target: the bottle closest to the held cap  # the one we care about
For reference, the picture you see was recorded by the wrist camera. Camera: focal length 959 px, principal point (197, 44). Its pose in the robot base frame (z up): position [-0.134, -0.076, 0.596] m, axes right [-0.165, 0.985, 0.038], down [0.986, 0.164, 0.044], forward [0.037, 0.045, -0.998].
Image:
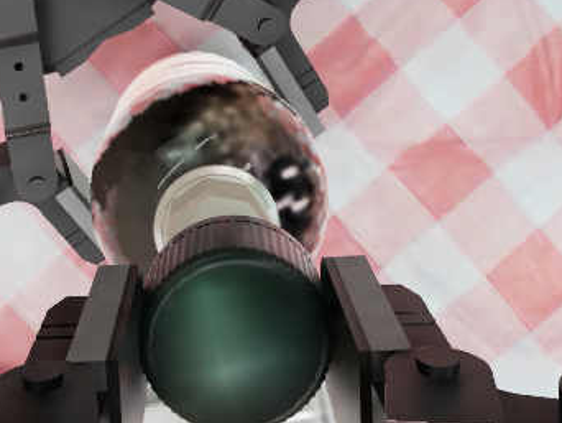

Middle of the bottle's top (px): (221, 245)
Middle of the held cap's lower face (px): (233, 300)
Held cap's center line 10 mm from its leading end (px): (234, 325)
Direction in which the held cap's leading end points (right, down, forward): [0.01, -0.12, 0.99]
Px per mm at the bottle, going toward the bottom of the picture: 4.7
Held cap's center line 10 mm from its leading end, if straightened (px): (238, 320)
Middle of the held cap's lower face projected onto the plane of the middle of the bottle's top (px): (217, 236)

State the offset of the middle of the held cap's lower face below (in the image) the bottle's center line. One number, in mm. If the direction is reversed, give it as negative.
-1.9

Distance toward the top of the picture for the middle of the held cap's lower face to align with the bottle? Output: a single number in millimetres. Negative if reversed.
-1.9

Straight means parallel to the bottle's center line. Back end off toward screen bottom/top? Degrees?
Toward screen bottom, 4°

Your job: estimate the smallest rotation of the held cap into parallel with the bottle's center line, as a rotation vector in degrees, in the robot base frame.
[-2, -5, 0]

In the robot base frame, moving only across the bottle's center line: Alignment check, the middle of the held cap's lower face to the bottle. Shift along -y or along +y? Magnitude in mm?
1.1 mm +y

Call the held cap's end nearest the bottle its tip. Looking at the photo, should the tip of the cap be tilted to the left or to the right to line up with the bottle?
To the left.

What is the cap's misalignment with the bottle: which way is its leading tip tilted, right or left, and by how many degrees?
Right, 3 degrees

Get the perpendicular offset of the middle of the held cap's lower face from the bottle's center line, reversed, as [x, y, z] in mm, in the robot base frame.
[1.8, 1.1, 0.0]

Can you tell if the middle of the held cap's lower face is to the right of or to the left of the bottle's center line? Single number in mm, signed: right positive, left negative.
-0.8
